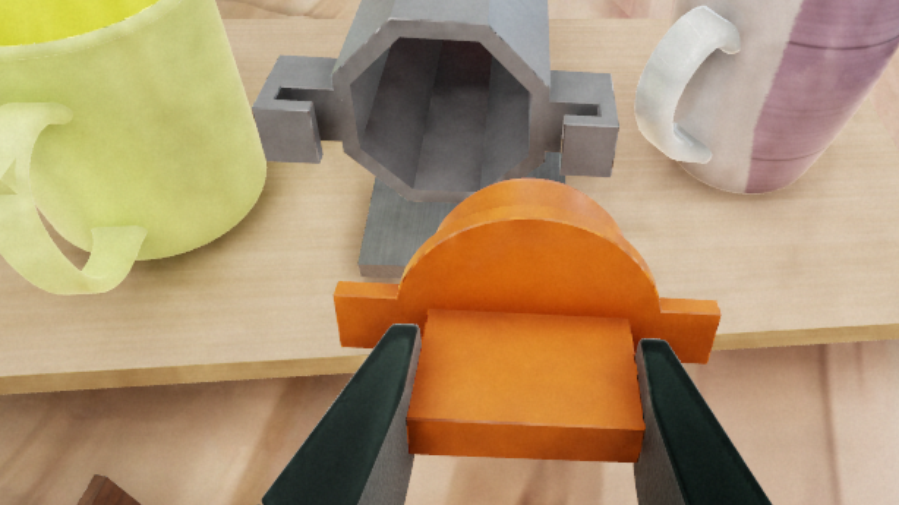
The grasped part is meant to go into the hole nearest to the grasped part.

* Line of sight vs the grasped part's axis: 35 degrees
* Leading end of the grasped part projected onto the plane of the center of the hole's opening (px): (530, 144)
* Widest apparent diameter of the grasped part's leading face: 185 px
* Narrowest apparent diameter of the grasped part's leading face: 151 px
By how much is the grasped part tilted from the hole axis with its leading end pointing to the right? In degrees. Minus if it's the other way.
2
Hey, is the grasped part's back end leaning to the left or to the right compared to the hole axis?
Left
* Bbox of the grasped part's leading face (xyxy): [437, 175, 622, 327]
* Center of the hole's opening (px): (443, 122)
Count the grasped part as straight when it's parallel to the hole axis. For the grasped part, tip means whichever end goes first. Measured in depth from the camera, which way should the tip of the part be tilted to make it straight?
Toward the camera
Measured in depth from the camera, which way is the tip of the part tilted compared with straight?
Away from the camera
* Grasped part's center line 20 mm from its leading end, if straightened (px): (529, 335)
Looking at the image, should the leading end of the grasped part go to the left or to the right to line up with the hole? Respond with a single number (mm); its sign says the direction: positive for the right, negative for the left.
-21
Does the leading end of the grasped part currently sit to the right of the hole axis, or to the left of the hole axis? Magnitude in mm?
21 mm right
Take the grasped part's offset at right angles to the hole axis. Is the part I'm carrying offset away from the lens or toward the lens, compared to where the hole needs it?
It's offset away from the lens.
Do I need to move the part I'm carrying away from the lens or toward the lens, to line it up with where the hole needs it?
I need to move it toward the lens.
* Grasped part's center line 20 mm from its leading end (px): (528, 323)
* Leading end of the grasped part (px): (530, 257)
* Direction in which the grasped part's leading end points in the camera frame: [-0.01, -0.61, 0.79]
